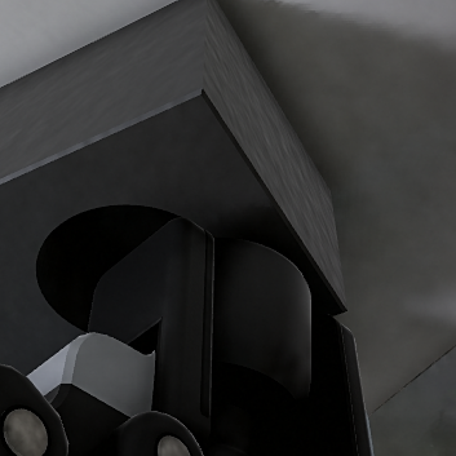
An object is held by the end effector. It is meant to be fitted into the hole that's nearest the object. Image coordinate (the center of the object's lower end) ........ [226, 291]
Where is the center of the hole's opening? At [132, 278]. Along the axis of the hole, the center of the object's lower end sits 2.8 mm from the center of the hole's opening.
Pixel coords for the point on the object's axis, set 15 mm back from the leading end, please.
[219, 368]
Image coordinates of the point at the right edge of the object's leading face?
[310, 301]
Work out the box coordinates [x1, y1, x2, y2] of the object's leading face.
[143, 233, 310, 342]
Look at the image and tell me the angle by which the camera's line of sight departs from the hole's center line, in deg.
46
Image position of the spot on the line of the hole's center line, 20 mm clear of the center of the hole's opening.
[120, 374]
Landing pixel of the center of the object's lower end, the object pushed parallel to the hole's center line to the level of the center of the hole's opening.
[226, 279]
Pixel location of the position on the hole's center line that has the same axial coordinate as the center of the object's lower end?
[131, 290]
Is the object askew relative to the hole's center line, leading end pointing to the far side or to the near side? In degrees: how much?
5° to the near side
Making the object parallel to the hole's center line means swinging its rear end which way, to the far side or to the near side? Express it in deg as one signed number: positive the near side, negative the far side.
5
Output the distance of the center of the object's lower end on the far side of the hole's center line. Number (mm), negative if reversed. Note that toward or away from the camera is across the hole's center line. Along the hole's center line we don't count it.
-1
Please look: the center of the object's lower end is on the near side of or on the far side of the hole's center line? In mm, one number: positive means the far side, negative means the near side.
-1
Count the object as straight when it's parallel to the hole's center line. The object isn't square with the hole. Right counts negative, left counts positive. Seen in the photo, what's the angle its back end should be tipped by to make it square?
-4°
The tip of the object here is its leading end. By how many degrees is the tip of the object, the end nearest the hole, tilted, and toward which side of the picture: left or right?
4° to the right
